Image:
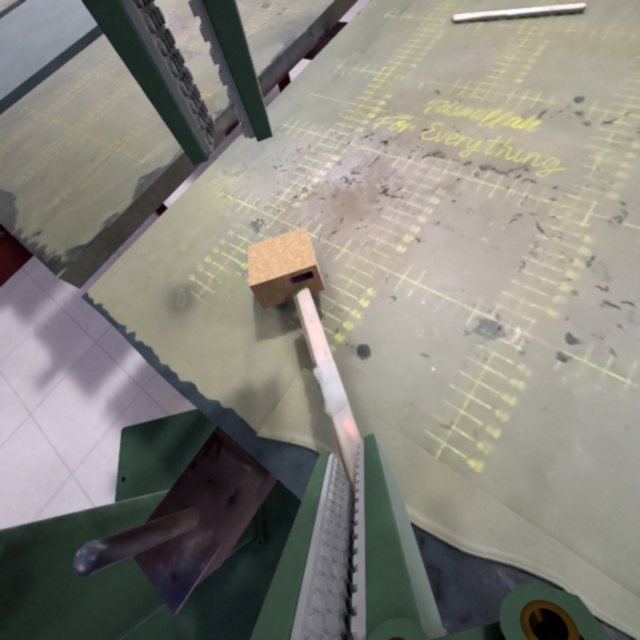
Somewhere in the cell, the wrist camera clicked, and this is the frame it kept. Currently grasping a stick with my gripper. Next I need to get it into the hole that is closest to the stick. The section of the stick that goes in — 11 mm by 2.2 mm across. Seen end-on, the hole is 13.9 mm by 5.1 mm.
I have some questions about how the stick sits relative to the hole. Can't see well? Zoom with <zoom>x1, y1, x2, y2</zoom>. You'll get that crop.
<zoom>240, 240, 340, 340</zoom>
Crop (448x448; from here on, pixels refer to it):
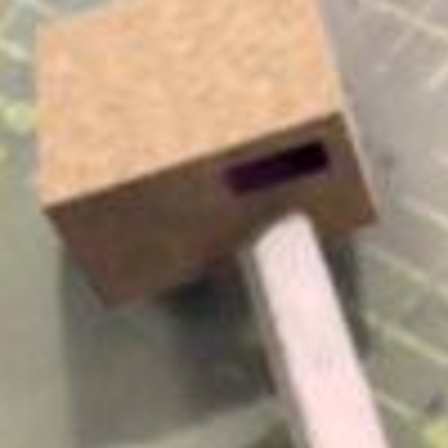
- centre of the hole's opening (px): [277, 168]
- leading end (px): [269, 223]
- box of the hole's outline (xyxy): [224, 139, 330, 196]
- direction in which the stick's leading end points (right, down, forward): [-0.27, -0.77, 0.58]
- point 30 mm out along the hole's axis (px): [310, 326]
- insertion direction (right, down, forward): [-0.18, -0.75, 0.64]
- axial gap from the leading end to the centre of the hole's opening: 5.2 mm
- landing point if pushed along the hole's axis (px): [264, 198]
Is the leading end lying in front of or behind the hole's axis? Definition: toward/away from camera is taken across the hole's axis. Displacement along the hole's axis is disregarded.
behind
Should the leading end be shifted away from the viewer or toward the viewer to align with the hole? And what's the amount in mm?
4.9 mm toward
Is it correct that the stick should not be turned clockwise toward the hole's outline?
No
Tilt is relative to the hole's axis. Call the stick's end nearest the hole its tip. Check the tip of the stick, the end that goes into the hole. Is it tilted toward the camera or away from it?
Toward the camera
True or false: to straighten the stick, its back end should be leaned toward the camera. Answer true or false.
true
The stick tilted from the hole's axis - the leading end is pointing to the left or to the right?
left
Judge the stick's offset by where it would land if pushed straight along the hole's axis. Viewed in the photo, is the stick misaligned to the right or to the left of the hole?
Left
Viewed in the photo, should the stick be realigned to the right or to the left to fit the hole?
Right
